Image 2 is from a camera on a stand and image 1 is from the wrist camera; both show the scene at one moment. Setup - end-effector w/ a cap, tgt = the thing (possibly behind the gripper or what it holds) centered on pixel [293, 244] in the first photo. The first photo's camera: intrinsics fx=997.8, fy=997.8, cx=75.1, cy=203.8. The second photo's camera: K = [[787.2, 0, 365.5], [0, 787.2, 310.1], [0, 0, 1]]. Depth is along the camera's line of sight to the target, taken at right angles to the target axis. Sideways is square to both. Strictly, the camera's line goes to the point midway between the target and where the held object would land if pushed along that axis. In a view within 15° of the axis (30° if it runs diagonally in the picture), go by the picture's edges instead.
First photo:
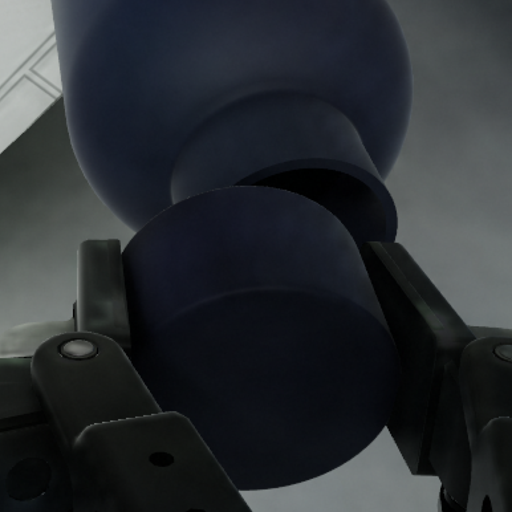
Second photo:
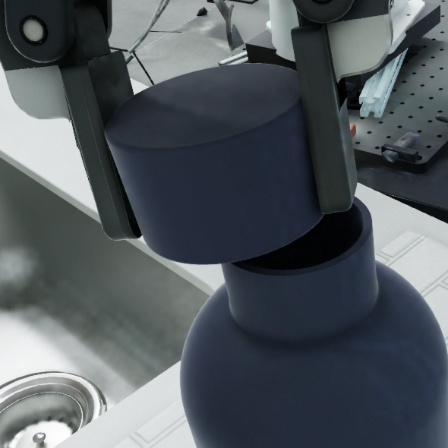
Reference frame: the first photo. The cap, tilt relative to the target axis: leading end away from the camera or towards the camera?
away

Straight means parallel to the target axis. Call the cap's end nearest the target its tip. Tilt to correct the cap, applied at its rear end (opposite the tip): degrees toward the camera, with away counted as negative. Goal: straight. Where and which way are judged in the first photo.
-5°

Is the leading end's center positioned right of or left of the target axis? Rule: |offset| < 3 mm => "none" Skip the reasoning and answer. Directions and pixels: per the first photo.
left

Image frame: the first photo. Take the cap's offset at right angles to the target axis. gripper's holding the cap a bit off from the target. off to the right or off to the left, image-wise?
to the left

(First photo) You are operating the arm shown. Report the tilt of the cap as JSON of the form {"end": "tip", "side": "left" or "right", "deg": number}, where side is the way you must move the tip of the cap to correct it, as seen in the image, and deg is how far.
{"end": "tip", "side": "left", "deg": 3}

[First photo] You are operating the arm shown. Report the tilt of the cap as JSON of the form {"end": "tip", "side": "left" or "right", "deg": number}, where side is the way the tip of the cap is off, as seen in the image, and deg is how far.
{"end": "tip", "side": "right", "deg": 3}
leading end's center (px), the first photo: x=235, y=287
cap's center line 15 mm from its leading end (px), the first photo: x=247, y=347
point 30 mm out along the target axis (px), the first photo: x=344, y=372
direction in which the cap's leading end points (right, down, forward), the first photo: [0.00, -0.56, 0.83]
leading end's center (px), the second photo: x=237, y=212
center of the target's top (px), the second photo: x=293, y=226
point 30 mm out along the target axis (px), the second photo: x=275, y=108
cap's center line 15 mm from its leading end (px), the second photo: x=220, y=151
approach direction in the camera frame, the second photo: [0.07, 0.75, 0.66]
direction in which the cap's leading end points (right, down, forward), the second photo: [0.15, 0.78, 0.60]
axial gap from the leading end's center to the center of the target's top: 7.0 mm
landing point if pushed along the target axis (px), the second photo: x=243, y=237
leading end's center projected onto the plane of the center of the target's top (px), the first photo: x=226, y=260
